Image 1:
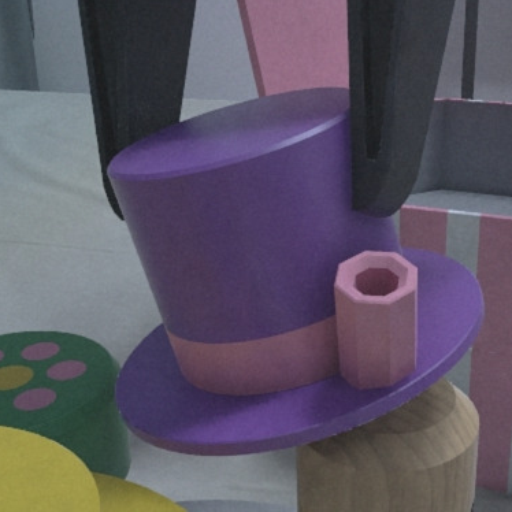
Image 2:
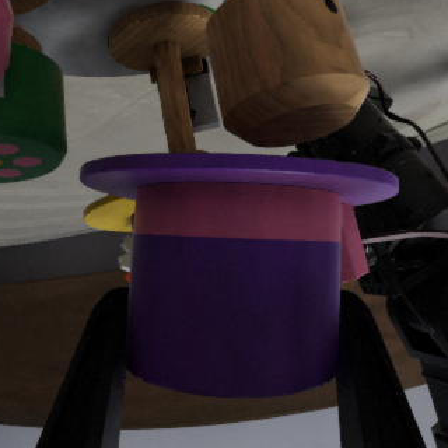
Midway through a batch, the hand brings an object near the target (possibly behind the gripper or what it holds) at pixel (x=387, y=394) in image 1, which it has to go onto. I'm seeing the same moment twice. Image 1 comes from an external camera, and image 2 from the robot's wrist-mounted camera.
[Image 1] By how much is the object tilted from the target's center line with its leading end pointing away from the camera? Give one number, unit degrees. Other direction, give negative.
-1
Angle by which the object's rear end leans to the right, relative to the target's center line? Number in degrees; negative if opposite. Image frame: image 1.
-15
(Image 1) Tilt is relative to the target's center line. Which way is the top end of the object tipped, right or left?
It's tipped left.
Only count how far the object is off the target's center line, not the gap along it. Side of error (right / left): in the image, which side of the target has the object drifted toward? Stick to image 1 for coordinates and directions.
Left
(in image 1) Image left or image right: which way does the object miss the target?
Image left
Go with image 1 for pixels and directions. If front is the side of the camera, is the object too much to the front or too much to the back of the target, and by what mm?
Too much to the back, 4.5 mm.
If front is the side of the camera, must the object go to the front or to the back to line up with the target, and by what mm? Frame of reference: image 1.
To the front, 4.5 mm.
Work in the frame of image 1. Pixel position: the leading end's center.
x=301, y=339
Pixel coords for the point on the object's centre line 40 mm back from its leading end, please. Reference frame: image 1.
x=244, y=156
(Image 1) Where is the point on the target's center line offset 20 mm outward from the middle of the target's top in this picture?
x=389, y=306
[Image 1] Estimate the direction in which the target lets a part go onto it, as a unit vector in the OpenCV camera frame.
[-0.01, 0.93, 0.37]
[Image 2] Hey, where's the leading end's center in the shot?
x=239, y=184
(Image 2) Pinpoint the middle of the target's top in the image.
x=302, y=127
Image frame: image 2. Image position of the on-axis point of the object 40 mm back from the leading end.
x=231, y=347
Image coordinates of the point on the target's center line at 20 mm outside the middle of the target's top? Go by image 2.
x=322, y=204
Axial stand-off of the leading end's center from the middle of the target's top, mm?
10.3 mm
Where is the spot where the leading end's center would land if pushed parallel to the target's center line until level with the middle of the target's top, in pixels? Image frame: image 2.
x=230, y=145
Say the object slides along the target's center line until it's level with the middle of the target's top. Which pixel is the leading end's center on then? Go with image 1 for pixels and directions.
x=301, y=383
